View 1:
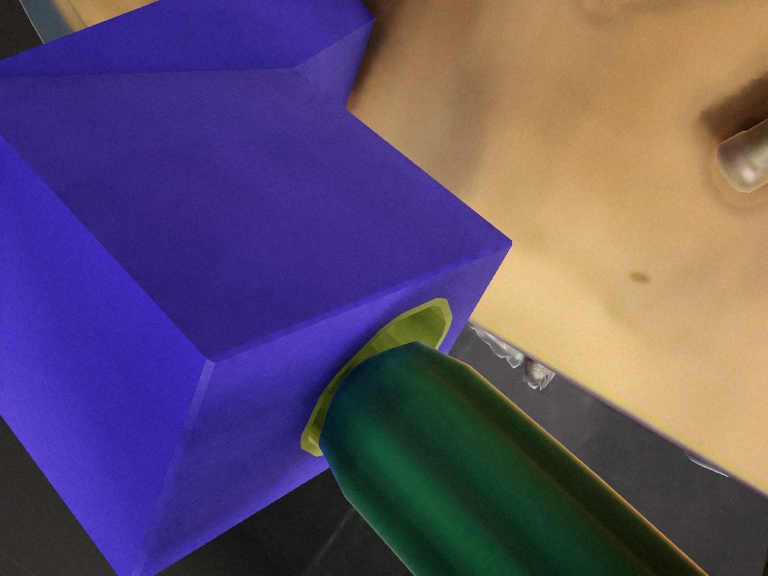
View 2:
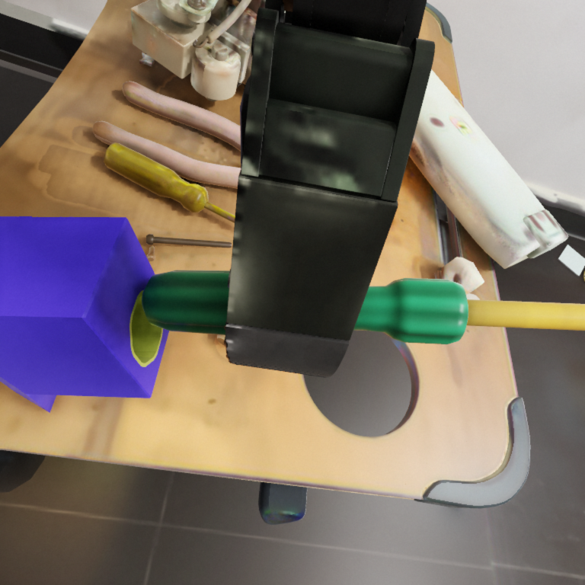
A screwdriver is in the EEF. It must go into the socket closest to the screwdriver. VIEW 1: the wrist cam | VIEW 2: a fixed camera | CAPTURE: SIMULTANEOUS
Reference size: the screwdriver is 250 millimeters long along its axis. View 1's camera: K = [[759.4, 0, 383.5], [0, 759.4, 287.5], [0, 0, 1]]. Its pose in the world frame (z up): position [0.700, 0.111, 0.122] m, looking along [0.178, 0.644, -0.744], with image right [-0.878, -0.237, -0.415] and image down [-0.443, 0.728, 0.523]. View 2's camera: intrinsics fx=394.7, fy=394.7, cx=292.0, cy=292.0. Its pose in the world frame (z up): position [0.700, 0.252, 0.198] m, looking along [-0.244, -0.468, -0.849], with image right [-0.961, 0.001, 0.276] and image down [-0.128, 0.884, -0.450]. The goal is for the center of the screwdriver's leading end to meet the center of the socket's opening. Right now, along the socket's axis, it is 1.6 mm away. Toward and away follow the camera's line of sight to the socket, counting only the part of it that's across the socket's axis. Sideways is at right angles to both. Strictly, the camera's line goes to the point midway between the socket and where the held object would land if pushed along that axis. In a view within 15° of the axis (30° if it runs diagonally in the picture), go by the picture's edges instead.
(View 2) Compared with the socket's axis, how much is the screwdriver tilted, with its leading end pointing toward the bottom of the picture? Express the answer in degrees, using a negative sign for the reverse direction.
-1.3
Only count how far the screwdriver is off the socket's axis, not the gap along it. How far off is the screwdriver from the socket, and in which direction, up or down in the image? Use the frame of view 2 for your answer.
10.5 mm up
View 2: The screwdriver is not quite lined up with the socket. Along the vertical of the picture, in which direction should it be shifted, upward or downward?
Downward
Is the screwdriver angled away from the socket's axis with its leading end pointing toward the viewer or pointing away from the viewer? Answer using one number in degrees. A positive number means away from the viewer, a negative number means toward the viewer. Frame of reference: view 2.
-0.2
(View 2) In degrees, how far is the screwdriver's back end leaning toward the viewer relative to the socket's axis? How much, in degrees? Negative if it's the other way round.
-0.2
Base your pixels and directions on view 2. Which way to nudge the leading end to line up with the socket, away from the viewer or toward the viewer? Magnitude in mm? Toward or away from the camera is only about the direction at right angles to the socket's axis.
5.0 mm away
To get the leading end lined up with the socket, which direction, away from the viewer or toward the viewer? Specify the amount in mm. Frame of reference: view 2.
5.0 mm away
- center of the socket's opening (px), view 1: [380, 379]
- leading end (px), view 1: [358, 381]
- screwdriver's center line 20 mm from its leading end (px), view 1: [469, 491]
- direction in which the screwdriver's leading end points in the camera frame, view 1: [-0.69, -0.63, 0.36]
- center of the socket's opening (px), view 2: [147, 326]
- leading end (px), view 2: [147, 299]
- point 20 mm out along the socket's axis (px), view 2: [198, 328]
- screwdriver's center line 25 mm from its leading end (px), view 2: [213, 302]
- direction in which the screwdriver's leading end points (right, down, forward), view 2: [-1.00, -0.04, 0.06]
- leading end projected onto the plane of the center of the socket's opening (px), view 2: [143, 299]
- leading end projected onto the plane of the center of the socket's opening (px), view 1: [349, 373]
